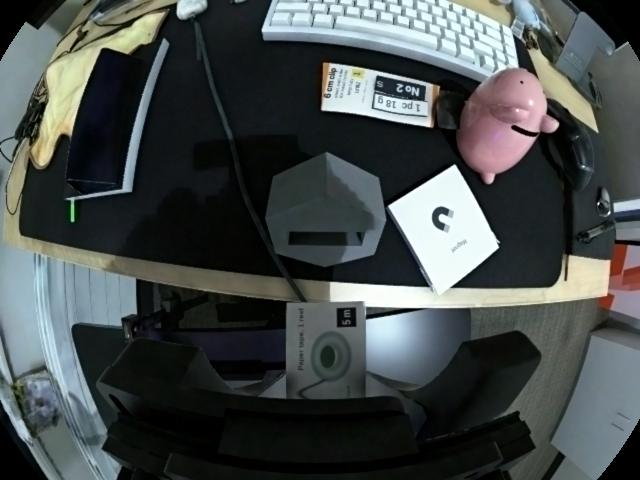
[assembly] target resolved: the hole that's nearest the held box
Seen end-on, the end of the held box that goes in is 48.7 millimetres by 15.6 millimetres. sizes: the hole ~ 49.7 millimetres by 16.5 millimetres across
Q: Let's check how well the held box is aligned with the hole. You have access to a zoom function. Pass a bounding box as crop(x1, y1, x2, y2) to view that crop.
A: crop(210, 210, 440, 440)
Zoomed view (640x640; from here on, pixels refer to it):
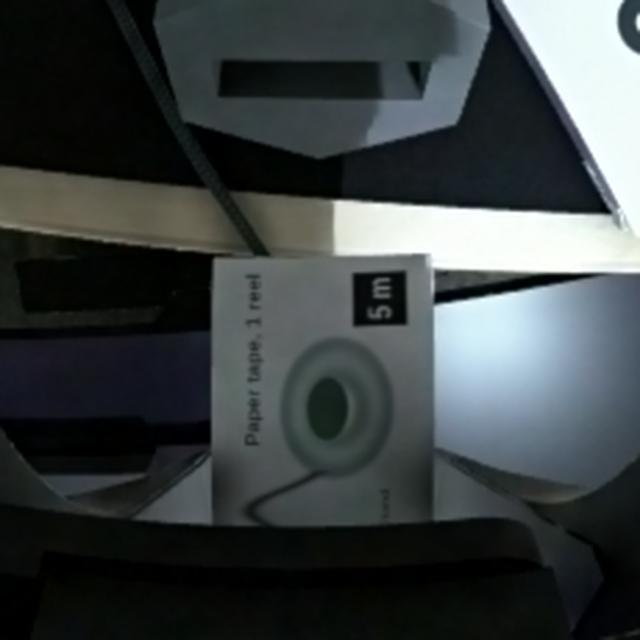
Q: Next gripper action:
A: Swing the held box's tail end 13° closer to the camera, pivoting on its leading end. Move the held box 1 mm left and 19 mm closer to the camera. Then guide it straight in.
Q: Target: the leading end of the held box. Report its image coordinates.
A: [322, 258]
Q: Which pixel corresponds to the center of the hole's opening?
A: [321, 80]
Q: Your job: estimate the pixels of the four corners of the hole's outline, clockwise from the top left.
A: [210, 58], [432, 61], [422, 100], [217, 97]
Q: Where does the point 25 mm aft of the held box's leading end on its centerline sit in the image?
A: [323, 366]
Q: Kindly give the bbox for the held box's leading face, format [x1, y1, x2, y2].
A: [211, 252, 432, 261]
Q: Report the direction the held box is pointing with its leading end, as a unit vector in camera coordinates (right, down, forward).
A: [0.00, -0.94, 0.34]
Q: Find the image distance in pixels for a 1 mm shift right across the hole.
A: 4.3
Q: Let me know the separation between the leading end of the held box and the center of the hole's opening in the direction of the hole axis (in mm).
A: 37
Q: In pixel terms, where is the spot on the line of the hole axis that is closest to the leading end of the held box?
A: [320, 229]
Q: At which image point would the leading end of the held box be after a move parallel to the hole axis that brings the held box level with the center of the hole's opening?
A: [323, 120]
